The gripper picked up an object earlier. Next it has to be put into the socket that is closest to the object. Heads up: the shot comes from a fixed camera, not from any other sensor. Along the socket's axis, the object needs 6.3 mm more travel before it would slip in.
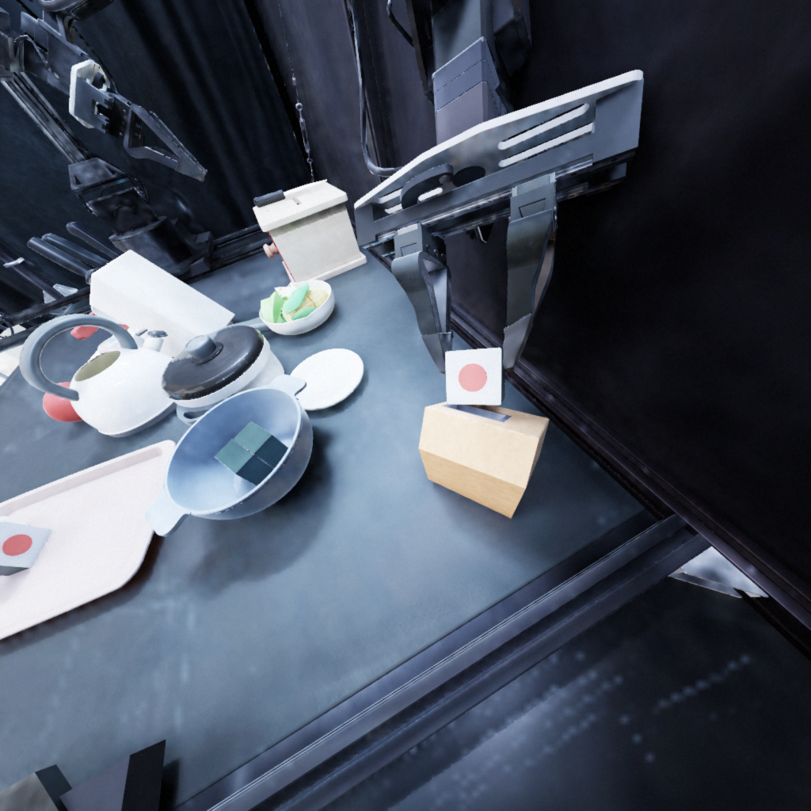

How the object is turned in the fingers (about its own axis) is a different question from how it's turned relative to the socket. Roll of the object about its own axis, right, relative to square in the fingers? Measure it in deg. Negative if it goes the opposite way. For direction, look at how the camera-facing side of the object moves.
+5
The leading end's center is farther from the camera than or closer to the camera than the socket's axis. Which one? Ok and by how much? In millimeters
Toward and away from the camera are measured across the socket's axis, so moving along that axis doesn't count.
Unclear from this view: somewhere between 2.0 mm closer and 13.0 mm farther. I'd look again from closer, or from another side.
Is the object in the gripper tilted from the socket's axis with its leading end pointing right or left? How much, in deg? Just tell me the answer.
right, 12°
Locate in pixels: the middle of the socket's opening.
(476, 411)
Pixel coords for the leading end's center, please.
(475, 401)
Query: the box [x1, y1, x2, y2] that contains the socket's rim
[446, 403, 506, 420]
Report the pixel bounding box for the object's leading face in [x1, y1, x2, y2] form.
[446, 398, 504, 405]
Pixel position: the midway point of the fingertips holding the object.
(476, 373)
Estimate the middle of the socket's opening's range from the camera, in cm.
18.9 cm
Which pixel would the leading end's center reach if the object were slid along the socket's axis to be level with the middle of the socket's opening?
(474, 410)
